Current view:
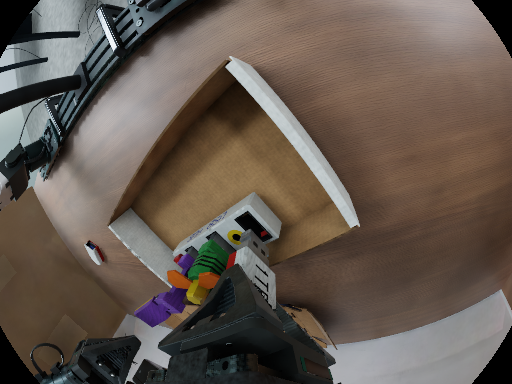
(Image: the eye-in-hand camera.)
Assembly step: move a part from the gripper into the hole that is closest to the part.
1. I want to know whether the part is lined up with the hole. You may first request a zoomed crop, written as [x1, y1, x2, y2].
[210, 190, 320, 300]
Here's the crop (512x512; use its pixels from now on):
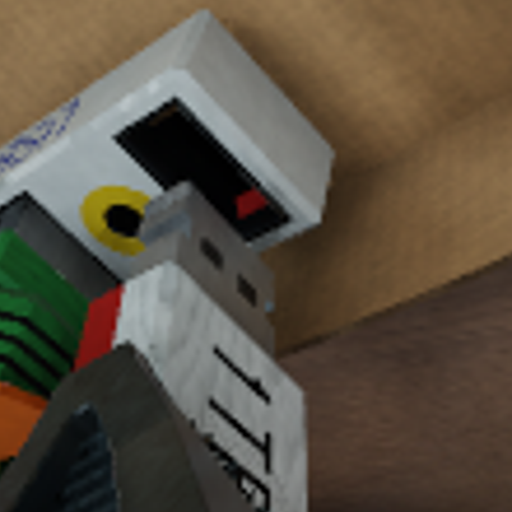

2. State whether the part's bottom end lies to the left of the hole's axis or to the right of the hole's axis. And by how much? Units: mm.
right, 6.1 mm

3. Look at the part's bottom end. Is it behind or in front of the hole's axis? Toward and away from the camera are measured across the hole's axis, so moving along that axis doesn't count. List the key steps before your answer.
Leading end at (210, 236), hole at (203, 179)
Gap along the axis ≈ 9.9 mm
Pushed straight in, it lands at (219, 209)
Its miss has a component of 22.8 px away from the viewer
Scale that way ≈ 3.06 px/mm
Offset = 22.8 / 3.06 = 7.5 mm
Answer: behind

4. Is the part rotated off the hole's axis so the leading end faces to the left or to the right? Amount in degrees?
left, 8 degrees

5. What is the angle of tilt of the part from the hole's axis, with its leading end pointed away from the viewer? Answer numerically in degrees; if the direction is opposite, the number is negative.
8

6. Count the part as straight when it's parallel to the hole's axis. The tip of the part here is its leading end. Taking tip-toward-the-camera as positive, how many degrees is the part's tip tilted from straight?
-8 degrees

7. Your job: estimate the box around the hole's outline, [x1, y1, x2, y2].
[122, 105, 283, 245]

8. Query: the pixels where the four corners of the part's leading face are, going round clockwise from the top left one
(145, 200), (188, 175), (273, 269), (231, 291)

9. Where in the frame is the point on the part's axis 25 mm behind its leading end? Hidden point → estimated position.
(204, 306)

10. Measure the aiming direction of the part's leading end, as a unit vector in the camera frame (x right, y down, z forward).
[0.05, -0.40, 0.92]

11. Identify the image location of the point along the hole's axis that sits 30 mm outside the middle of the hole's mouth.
(170, 265)

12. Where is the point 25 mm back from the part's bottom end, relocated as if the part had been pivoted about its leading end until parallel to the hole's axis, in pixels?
(184, 312)
